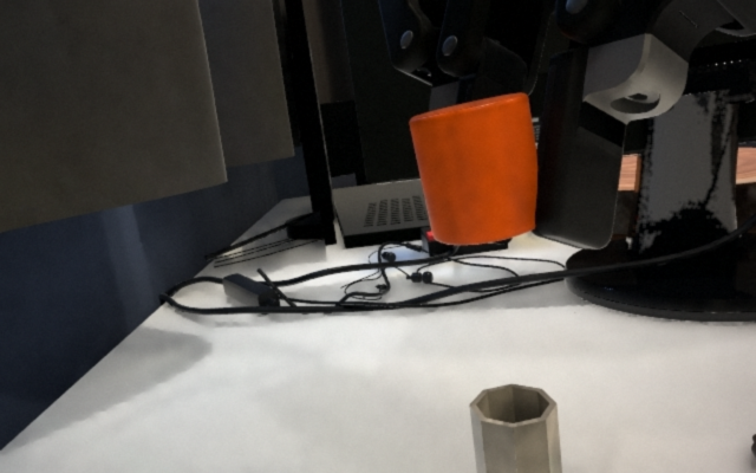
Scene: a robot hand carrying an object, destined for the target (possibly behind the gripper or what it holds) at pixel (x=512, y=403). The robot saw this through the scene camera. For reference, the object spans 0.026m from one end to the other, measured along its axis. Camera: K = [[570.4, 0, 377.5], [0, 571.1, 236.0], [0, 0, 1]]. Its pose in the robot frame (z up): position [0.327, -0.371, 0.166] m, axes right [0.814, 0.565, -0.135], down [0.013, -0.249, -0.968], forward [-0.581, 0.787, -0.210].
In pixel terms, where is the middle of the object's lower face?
(489, 228)
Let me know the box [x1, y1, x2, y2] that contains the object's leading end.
[433, 211, 547, 246]
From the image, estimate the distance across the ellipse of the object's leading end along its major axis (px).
115 px
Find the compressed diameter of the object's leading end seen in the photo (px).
29 px
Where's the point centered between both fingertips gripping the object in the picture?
(515, 237)
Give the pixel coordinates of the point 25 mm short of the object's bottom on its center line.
(467, 112)
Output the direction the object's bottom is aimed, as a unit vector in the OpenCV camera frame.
[0.22, 0.95, 0.23]
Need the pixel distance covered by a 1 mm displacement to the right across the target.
4.5
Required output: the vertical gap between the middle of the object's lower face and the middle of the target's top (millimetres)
40.7 mm
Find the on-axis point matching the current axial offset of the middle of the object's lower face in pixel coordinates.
(495, 229)
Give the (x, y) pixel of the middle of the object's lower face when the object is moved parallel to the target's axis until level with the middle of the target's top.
(505, 399)
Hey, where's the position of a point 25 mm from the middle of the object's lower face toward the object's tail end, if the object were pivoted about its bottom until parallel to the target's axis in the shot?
(477, 110)
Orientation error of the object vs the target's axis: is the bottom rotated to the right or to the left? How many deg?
Right, 5°
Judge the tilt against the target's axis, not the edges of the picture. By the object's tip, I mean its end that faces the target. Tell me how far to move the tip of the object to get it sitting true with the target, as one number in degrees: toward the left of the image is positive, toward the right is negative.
5°
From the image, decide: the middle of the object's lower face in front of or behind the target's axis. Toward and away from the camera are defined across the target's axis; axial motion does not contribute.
Behind
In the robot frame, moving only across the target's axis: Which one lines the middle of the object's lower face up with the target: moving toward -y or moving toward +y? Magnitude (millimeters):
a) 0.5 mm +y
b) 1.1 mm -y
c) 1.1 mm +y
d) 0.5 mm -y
b
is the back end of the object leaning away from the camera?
no
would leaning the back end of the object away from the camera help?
yes
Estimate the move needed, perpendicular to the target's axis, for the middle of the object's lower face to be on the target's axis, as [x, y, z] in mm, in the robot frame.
[2.0, -1.1, 0.0]
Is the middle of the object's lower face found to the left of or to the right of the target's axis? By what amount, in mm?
Left, 1.3 mm
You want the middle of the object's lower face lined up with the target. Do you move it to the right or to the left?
Right
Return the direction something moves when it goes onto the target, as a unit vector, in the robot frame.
[0.00, 0.00, -1.00]
